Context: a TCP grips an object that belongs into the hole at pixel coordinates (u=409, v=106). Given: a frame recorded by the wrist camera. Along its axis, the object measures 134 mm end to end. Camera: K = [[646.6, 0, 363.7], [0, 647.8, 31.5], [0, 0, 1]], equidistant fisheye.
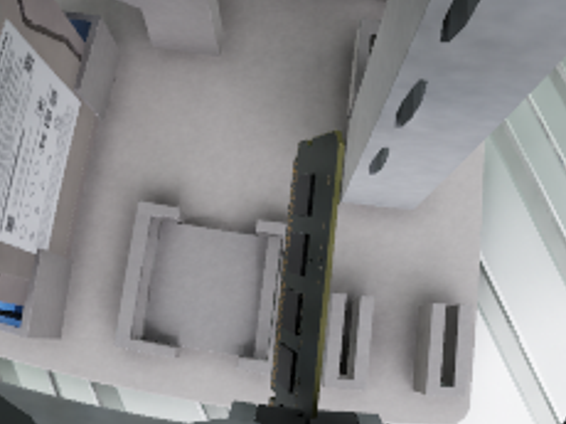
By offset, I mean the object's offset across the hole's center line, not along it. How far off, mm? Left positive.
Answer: 20 mm
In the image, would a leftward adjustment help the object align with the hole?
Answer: No
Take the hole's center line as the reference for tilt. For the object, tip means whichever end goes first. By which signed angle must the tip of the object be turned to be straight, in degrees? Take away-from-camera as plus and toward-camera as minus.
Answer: +9.3°
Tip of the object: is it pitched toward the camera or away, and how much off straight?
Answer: Toward, 9.3°
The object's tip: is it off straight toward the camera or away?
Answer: Toward, by 9.3°.
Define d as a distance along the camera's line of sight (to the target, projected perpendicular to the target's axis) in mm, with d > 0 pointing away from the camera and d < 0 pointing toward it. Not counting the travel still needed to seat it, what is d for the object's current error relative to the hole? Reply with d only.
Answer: -6
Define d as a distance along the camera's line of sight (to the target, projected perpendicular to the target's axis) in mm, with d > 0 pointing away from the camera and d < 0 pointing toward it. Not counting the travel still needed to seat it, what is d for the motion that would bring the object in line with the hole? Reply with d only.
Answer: 6
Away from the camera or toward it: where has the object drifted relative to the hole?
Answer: Toward it
